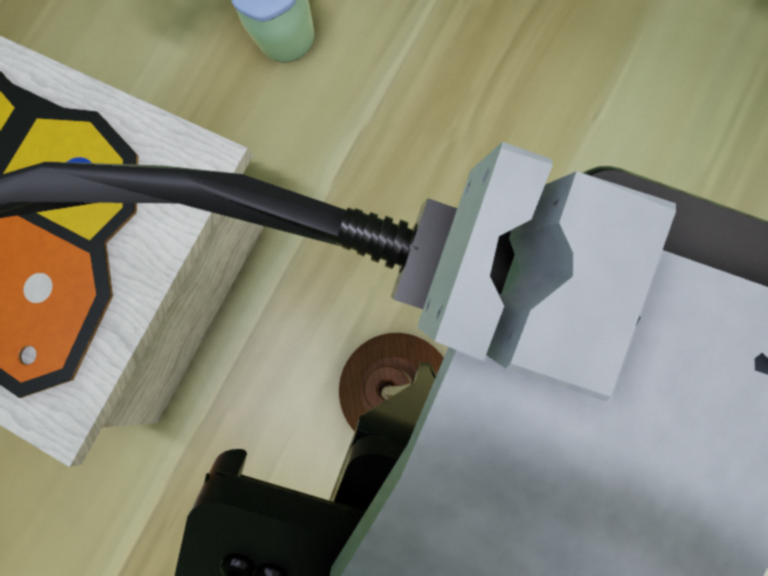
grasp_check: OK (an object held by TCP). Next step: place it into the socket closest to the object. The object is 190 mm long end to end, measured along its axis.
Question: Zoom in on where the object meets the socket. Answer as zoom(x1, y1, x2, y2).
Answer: zoom(340, 330, 440, 430)
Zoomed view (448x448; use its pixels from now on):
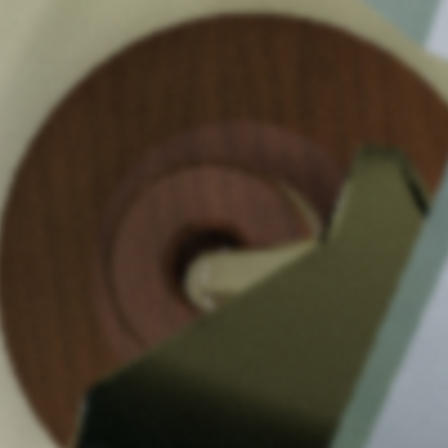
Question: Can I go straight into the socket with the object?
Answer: No. Swing the object's back end 13° left, pivoting on its leading end. Move the object 2.0 mm toward the top of the picture. Then guide it straight in.
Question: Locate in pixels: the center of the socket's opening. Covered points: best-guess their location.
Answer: [209, 265]
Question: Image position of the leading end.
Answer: [212, 281]
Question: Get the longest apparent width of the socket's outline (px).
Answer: 86 px
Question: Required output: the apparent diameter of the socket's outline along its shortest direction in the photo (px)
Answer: 83 px
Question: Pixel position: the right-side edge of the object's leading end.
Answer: [239, 281]
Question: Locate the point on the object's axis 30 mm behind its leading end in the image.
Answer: [245, 281]
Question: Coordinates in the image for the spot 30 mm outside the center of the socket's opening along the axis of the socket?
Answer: [181, 262]
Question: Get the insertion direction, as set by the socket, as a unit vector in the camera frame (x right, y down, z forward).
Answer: [0.11, 0.18, 0.98]
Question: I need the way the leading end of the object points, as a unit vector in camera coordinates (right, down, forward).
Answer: [-0.12, 0.18, 0.98]
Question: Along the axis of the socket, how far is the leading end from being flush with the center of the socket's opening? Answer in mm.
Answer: Hard to tell from nearly end-on: about 0 to 8 mm. A side view would help.
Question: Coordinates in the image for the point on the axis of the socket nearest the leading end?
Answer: [208, 265]
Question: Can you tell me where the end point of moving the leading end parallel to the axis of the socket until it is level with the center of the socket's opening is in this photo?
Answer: [213, 282]
